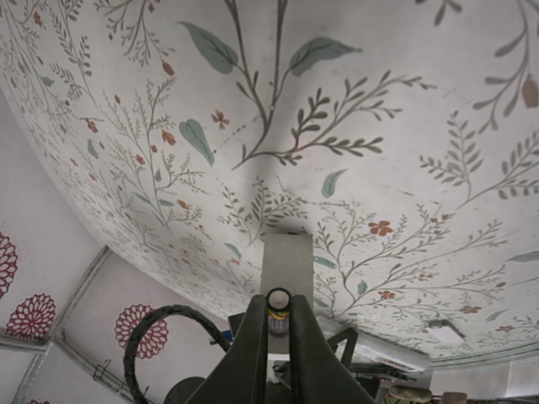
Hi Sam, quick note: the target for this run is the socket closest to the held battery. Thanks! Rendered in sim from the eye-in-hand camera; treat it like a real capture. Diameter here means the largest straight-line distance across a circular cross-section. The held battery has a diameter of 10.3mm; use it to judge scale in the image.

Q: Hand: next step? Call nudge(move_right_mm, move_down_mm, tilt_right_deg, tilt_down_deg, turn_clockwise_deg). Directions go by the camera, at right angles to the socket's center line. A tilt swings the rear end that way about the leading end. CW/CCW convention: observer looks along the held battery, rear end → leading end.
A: nudge(0.2, -1.6, 0, 1, 0)
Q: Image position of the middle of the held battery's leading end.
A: (278, 323)
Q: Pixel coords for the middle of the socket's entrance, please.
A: (279, 324)
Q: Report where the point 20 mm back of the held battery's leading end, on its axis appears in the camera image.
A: (278, 314)
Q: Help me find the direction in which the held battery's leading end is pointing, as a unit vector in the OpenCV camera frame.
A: [0.03, 0.62, 0.78]
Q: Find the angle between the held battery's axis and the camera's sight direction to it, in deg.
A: 12
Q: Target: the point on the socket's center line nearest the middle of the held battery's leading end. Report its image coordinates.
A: (279, 321)
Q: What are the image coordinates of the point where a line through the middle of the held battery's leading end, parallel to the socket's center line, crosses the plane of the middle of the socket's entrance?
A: (278, 327)
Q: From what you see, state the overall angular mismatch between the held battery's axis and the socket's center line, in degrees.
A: 1
